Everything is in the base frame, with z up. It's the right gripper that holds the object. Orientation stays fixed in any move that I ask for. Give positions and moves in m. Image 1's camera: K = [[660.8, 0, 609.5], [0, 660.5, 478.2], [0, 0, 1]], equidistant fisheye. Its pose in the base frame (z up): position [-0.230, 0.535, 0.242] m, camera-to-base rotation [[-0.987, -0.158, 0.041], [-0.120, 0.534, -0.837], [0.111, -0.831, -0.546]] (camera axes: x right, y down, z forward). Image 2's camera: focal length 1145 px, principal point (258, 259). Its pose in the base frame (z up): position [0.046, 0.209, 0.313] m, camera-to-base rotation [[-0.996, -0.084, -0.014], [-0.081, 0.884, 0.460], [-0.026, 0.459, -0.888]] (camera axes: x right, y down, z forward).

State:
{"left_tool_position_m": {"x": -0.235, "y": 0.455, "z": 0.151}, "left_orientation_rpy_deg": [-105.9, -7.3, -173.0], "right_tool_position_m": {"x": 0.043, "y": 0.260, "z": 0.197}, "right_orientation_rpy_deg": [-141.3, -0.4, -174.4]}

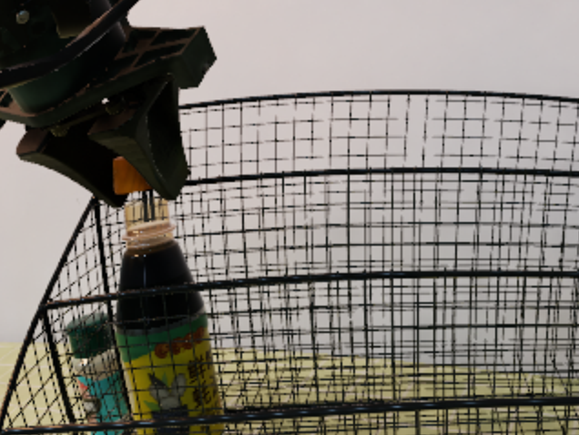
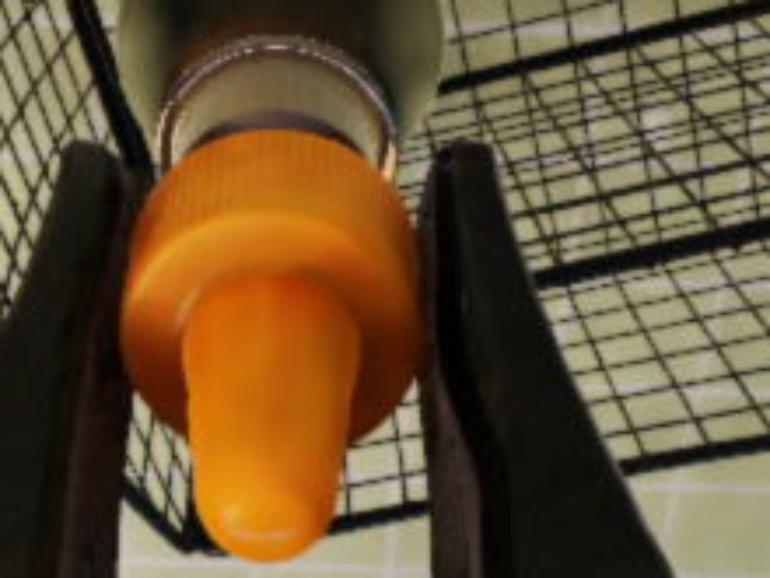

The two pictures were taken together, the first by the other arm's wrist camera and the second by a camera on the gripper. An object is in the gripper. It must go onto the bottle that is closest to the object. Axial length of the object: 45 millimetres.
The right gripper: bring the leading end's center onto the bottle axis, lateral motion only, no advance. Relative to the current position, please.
{"x": 0.000, "y": -0.002, "z": 0.000}
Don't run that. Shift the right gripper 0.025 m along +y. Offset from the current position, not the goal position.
{"x": 0.000, "y": 0.025, "z": 0.000}
